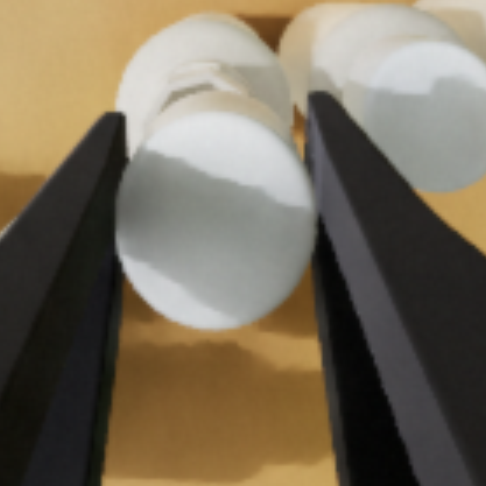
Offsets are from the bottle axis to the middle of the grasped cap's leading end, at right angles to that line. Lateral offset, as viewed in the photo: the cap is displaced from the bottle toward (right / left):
Right
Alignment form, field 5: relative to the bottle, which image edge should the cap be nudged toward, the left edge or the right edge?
Left edge
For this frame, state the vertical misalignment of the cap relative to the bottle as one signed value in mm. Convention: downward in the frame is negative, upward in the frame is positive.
-4 mm
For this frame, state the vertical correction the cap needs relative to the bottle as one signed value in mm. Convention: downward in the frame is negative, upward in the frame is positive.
+4 mm
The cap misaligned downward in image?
Yes
